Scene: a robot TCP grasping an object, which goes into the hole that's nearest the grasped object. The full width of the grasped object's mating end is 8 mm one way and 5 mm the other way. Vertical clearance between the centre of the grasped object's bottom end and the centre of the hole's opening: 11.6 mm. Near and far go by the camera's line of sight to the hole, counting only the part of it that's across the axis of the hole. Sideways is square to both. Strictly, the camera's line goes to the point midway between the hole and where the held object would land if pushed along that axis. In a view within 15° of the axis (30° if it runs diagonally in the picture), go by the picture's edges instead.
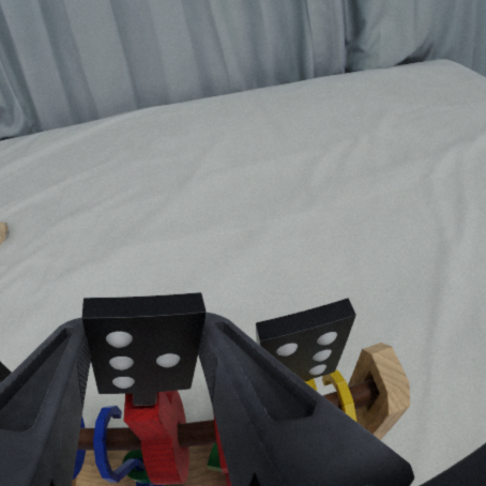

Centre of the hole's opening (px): (141, 400)
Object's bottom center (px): (144, 402)
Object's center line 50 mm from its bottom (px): (143, 322)
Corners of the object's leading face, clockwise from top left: (134, 397), (153, 396), (154, 406), (135, 407)
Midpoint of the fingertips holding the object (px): (143, 333)
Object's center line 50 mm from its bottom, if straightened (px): (96, 325)
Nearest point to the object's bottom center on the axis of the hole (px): (133, 388)
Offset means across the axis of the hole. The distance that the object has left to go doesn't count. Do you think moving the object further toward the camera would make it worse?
Yes
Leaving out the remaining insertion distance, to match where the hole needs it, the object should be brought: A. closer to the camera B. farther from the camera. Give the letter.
B
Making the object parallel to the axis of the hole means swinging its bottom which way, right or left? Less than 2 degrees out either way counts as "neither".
Right
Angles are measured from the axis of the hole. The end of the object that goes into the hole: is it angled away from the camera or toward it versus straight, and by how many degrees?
Away from the camera, 7°
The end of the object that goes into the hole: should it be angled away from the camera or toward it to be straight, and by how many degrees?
Toward the camera, 7°
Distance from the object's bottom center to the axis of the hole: 0.008 m
